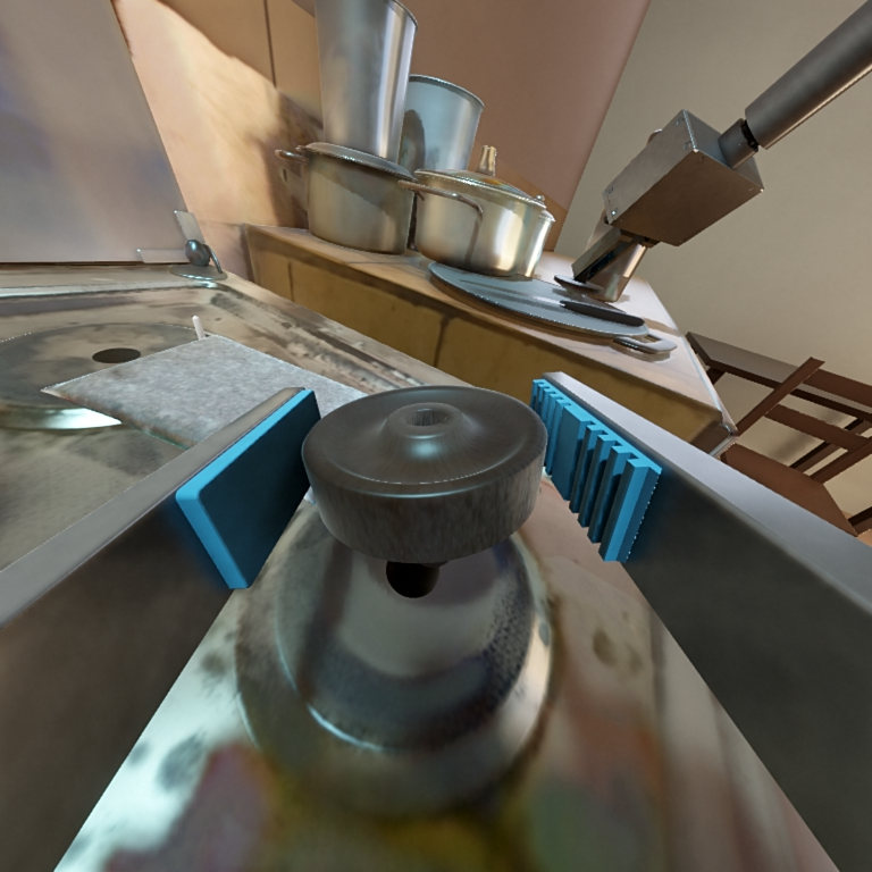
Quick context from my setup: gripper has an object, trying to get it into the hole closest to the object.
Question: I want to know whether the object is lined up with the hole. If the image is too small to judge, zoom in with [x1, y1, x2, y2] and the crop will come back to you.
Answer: [280, 380, 560, 660]
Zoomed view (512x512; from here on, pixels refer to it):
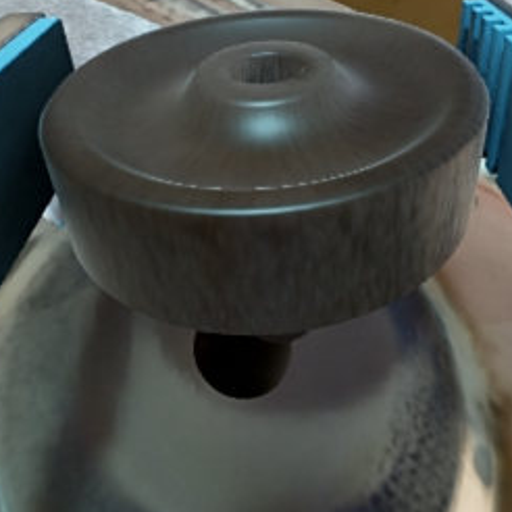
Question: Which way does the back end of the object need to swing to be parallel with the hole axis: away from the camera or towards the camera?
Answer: Towards
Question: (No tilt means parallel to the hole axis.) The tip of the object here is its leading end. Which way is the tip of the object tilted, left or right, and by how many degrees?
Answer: Right, 17 degrees
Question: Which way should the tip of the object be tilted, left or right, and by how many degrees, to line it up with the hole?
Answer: Left, 17 degrees
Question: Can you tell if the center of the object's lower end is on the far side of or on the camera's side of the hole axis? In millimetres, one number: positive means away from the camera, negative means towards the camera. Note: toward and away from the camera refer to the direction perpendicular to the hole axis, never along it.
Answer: 1.9
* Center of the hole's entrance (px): [243, 345]
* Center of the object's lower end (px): [281, 313]
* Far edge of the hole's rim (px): [260, 302]
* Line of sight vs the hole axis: 26°
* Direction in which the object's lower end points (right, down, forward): [0.05, 0.88, 0.47]
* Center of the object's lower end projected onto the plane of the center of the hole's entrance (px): [268, 346]
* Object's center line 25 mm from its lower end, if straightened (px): [311, 238]
